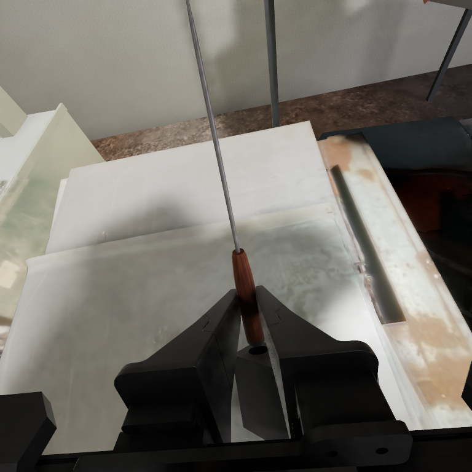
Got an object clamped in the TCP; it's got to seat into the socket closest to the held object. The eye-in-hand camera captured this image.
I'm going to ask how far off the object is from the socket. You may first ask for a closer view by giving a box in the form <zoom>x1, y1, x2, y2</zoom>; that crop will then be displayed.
<zoom>220, 270, 330, 380</zoom>
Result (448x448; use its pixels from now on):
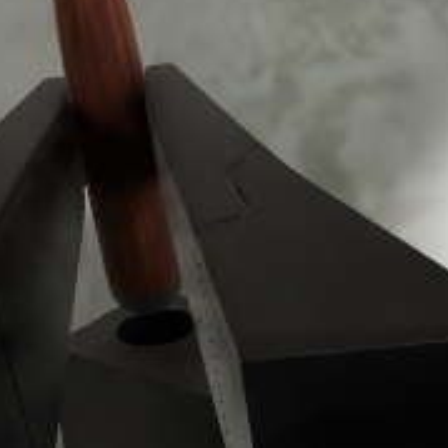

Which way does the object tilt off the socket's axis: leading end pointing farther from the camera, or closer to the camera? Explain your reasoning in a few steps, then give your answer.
If it were straight, the object would be seen about 69° from end-on
It's seen about 37° from end-on
Its back end leans 69 - 37 = 32° closer to the camera, so its leading end points farther from the camera
=> farther

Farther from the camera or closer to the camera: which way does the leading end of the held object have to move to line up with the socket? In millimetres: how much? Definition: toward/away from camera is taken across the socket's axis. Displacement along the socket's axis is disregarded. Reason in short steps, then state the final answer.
Leading end at (147, 287), socket at (156, 327)
Gap along the axis ≈ 5.6 mm
Pushed straight in, it lands at (153, 323)
Its miss has a component of 4.2 px farther from the camera
Scale that way ≈ 2.75 px/mm
Offset = 4.2 / 2.75 = 1.5 mm
=> closer, 1.5 mm
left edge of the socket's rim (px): (115, 333)
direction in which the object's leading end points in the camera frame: [0.17, 0.85, 0.51]
